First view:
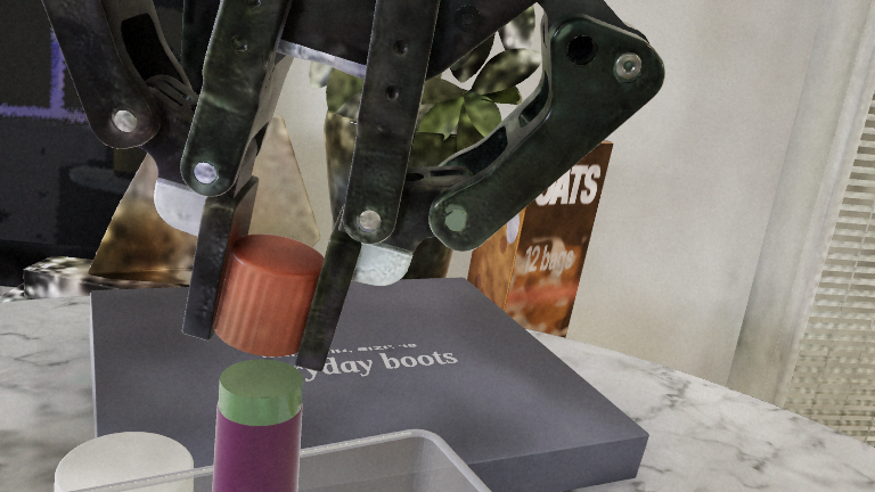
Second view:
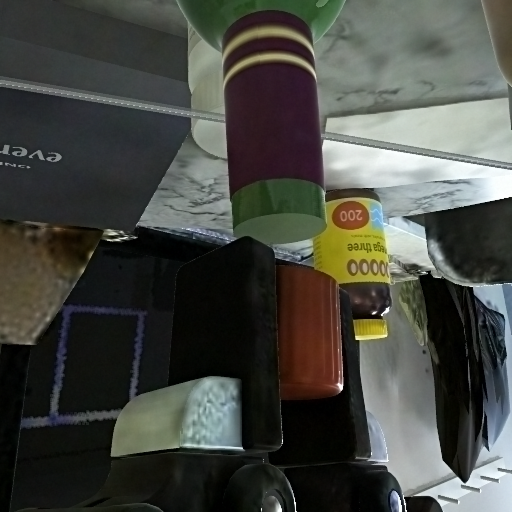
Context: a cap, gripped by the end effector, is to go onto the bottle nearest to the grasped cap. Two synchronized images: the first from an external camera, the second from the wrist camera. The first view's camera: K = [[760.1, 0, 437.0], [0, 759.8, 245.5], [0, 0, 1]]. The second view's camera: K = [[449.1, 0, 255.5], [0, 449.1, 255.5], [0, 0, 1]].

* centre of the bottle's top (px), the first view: x=261, y=377
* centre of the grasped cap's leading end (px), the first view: x=261, y=331
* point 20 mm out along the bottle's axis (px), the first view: x=266, y=304
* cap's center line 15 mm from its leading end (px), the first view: x=275, y=278
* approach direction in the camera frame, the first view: [-0.12, 0.94, 0.30]
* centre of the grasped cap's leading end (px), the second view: x=282, y=287
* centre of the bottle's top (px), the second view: x=279, y=230
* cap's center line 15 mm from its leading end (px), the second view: x=281, y=357
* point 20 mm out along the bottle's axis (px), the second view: x=286, y=322
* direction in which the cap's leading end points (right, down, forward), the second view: [0.04, -0.90, 0.43]
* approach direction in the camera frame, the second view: [-0.05, -0.96, 0.27]
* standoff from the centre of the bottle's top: 12.3 mm
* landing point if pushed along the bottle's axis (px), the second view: x=278, y=232
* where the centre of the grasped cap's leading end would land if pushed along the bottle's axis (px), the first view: x=258, y=375
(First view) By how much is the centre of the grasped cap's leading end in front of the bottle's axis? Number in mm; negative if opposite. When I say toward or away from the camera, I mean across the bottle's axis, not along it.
-1.3
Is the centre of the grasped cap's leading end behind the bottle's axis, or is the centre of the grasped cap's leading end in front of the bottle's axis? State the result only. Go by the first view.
behind
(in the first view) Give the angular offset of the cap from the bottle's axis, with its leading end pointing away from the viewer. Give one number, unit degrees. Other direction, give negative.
5
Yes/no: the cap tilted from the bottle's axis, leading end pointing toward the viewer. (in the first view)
no
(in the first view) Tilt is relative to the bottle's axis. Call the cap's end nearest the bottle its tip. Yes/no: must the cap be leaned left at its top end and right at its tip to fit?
yes
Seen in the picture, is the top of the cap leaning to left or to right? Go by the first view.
right
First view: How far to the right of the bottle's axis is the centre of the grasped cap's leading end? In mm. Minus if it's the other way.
-0.8
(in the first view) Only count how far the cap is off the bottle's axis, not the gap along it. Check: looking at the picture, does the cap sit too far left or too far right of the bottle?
Too far left
